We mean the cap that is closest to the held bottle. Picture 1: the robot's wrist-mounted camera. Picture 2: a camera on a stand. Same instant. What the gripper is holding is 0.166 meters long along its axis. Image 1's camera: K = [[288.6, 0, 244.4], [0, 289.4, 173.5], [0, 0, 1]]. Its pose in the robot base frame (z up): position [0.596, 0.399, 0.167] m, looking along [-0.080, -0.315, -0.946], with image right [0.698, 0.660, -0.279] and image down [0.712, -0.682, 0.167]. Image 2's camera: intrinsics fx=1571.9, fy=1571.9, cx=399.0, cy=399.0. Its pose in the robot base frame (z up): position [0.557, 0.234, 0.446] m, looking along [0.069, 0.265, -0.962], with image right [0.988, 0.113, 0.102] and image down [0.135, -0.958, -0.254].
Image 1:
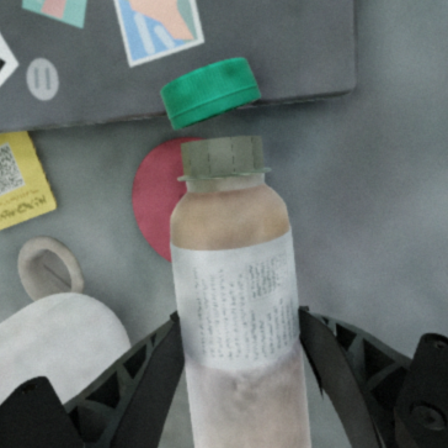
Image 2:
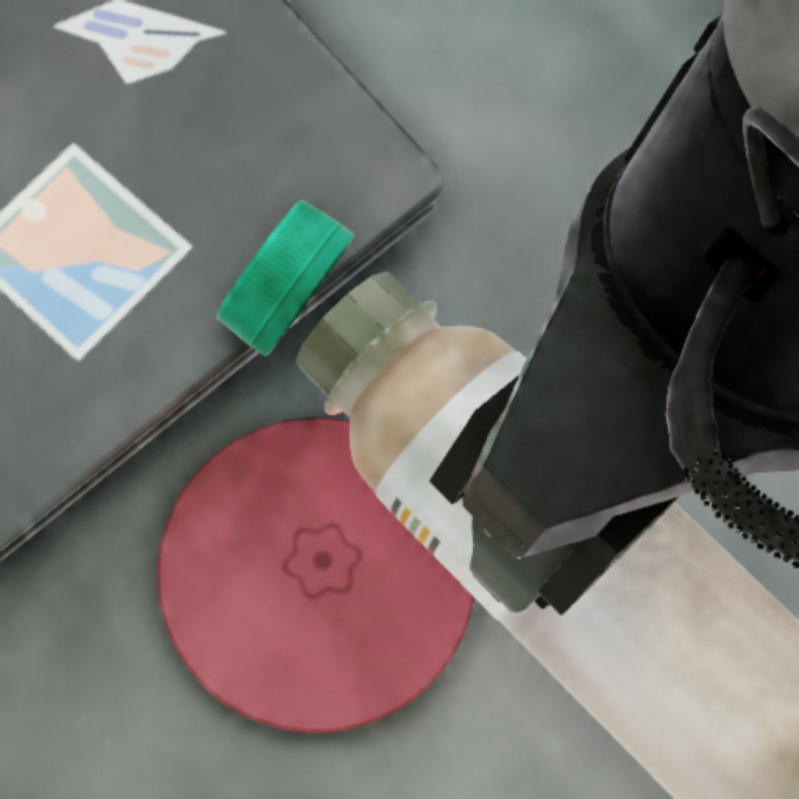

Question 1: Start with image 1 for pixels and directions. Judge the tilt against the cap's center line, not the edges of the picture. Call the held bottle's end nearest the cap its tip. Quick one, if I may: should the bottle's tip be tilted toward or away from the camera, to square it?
Toward

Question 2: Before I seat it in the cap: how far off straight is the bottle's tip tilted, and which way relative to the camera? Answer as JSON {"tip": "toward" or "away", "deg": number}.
{"tip": "away", "deg": 7}

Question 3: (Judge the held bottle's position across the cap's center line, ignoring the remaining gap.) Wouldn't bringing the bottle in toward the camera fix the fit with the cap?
No

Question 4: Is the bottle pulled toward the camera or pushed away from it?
pulled

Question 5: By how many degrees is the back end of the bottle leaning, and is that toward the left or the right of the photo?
15°, toward the left.

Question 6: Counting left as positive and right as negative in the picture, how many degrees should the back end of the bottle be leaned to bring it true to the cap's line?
-15°
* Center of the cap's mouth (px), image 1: [218, 114]
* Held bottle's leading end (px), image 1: [221, 140]
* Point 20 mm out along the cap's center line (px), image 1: [234, 156]
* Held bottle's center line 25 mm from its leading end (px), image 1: [227, 197]
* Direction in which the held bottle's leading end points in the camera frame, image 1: [-0.10, -0.99, -0.07]
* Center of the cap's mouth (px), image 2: [310, 296]
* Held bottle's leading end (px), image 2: [343, 320]
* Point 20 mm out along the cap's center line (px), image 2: [371, 340]
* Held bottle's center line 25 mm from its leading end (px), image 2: [409, 385]
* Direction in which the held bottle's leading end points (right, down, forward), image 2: [-0.70, -0.69, 0.18]
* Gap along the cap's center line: 10.8 mm
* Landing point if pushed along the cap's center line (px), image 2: [310, 296]
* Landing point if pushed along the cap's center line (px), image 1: [212, 116]
